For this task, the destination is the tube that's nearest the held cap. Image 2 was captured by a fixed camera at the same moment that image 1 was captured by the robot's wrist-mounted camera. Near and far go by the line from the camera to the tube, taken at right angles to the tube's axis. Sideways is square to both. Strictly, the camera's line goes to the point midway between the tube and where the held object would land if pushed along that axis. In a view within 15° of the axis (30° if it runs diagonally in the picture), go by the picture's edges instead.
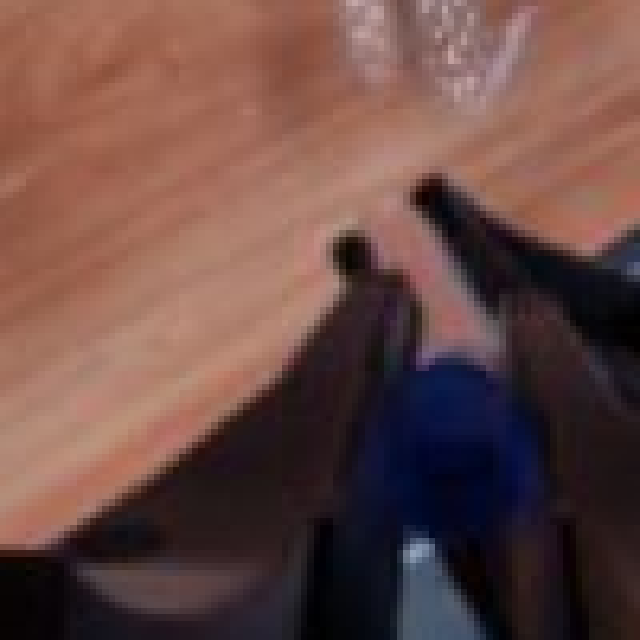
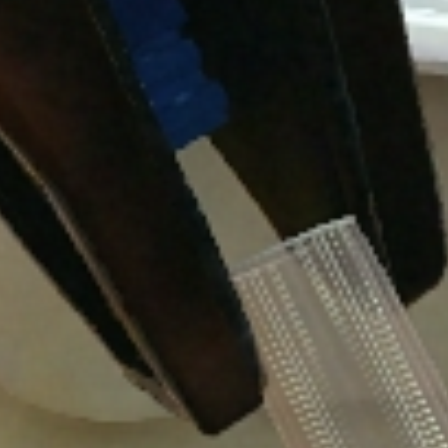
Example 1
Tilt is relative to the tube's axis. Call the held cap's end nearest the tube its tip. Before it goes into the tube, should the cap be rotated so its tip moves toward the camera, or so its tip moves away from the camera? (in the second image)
It should be rotated so its tip moves toward the camera.
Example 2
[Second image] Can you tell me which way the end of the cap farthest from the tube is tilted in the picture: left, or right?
Left
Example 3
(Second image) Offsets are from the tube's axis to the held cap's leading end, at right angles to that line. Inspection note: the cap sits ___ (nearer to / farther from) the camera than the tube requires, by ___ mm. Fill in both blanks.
Farther from, 2.1 mm
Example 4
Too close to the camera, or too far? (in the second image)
Too far.
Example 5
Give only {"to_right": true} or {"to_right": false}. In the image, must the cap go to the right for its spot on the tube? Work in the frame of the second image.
{"to_right": true}
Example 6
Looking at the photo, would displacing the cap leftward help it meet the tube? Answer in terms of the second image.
No
